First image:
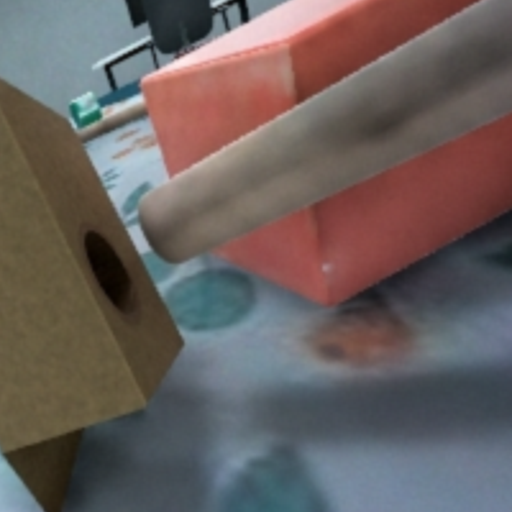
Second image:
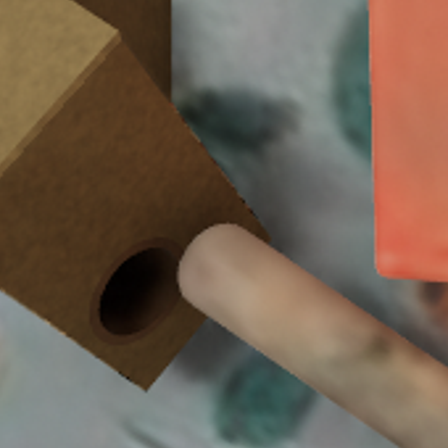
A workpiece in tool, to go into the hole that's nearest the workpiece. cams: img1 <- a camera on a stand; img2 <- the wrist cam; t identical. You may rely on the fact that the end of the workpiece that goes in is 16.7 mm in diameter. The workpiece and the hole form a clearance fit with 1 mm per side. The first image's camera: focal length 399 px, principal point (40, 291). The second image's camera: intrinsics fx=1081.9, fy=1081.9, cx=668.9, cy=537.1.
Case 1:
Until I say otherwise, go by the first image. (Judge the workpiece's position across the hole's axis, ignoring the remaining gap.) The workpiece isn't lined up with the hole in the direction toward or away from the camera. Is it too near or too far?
Too far
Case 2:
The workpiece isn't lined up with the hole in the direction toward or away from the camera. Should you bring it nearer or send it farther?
Nearer
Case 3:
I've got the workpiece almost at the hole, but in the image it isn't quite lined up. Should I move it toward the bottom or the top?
bottom
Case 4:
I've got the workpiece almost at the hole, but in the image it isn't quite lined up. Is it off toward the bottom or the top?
top
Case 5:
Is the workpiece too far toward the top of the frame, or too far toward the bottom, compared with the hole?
Too far toward the top
